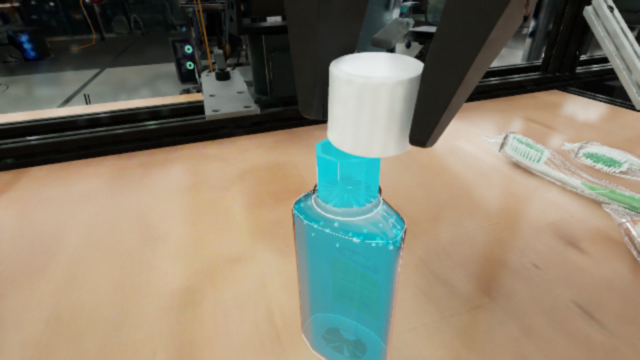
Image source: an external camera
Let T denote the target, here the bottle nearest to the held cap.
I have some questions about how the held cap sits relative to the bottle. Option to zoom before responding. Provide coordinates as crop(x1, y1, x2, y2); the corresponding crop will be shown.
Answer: crop(270, 10, 490, 230)
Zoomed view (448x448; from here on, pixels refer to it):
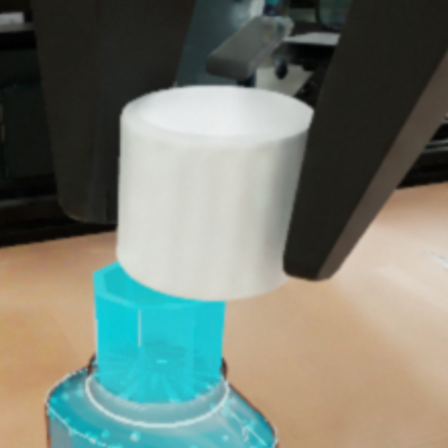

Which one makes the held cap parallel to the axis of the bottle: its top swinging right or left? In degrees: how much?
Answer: 1.0° left

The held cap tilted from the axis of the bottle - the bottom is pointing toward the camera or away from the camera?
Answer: away

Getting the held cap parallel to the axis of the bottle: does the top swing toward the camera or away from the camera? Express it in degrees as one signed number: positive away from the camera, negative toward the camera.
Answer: +5.0
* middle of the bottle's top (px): [157, 280]
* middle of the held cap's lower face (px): [206, 254]
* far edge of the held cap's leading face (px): [205, 216]
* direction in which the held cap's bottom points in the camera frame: [0.02, 0.82, 0.58]
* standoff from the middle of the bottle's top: 3.7 mm
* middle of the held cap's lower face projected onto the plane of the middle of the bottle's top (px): [205, 281]
